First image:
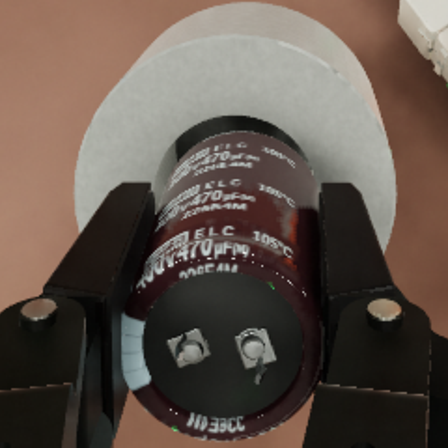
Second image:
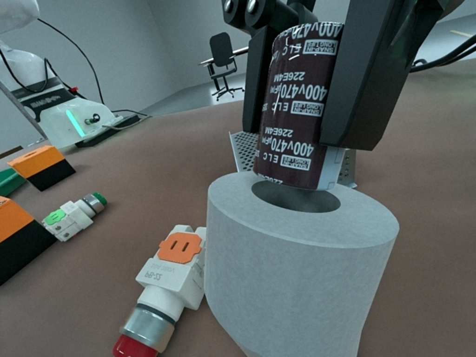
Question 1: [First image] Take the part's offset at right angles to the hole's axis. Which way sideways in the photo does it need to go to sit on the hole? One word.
left
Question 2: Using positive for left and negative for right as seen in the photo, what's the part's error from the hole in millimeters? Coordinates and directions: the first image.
-1.9 mm
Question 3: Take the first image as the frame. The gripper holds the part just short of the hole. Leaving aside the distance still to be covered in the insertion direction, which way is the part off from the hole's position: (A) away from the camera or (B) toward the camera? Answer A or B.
B
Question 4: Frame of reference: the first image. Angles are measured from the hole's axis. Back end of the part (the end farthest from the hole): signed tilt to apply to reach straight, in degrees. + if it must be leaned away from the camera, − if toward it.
-4°
